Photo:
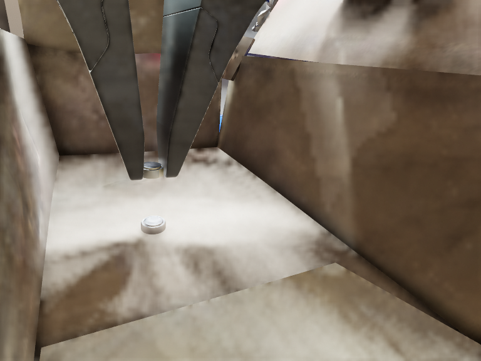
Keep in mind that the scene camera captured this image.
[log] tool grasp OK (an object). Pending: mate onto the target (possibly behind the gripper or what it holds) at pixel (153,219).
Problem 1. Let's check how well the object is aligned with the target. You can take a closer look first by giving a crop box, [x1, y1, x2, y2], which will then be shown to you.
[100, 150, 200, 250]
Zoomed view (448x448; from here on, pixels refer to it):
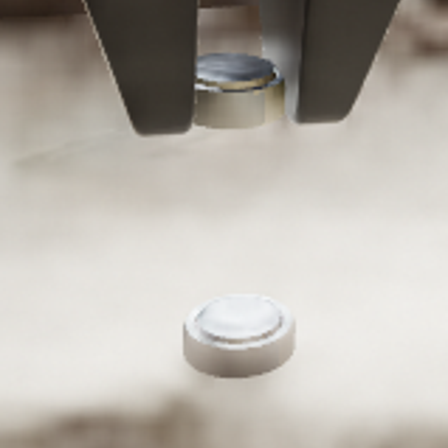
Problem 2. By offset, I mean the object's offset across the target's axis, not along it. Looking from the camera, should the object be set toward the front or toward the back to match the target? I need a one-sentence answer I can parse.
It should be set toward the front.
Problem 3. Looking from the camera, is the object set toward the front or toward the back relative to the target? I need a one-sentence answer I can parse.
It is set toward the back.
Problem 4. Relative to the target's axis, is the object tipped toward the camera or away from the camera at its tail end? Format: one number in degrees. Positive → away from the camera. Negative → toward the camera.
+1
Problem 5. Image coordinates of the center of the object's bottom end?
[229, 108]
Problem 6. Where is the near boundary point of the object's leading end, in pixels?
[229, 131]
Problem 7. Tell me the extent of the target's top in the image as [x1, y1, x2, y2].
[183, 286, 294, 342]
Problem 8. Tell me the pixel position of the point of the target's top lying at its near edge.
[239, 342]
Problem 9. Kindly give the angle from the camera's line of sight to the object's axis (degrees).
68
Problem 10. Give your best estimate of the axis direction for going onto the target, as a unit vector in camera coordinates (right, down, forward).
[-0.12, 0.91, 0.40]
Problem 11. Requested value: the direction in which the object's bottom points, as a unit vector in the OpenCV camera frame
[-0.13, 0.92, 0.38]
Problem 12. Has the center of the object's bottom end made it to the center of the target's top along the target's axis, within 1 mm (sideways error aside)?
No
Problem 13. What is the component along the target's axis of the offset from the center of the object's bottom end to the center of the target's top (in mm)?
17.3
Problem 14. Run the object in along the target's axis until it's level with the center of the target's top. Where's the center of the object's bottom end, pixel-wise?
[230, 302]
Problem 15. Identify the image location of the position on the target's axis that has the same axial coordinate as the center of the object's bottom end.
[239, 117]
